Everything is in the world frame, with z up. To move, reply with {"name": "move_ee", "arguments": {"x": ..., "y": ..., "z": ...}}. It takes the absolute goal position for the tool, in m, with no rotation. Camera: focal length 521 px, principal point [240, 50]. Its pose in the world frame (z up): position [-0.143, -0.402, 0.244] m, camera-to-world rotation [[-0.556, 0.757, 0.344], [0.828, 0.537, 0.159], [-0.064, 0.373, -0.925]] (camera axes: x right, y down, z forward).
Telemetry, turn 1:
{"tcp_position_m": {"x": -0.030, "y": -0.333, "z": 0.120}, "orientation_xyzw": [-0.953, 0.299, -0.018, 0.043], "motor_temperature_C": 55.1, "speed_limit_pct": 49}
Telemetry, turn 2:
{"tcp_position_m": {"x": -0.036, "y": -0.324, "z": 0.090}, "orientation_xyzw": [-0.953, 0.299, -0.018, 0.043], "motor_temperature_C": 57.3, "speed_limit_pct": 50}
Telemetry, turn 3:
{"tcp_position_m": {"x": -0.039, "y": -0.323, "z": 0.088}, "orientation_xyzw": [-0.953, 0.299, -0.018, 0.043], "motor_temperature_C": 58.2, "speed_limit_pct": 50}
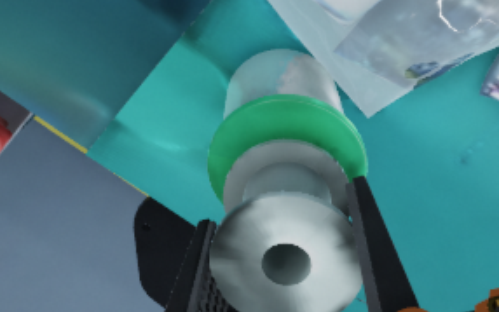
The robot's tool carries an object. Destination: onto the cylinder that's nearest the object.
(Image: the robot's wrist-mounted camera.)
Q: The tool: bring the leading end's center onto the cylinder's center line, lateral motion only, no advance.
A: {"name": "move_ee", "arguments": {"x": -0.043, "y": -0.326, "z": 0.088}}

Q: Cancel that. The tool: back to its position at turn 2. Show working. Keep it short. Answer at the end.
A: Now at {"x": -0.039, "y": -0.323, "z": 0.088}
Move by {"x": 0.003, "y": -0.001, "z": 0.002}
x: -0.039 + 0.003 = -0.036
y: -0.323 - 0.001 = -0.324
z: 0.088 + 0.002 = 0.090
Answer: {"name": "move_ee", "arguments": {"x": -0.036, "y": -0.324, "z": 0.090}}

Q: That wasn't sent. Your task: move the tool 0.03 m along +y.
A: {"name": "move_ee", "arguments": {"x": -0.039, "y": -0.293, "z": 0.088}}
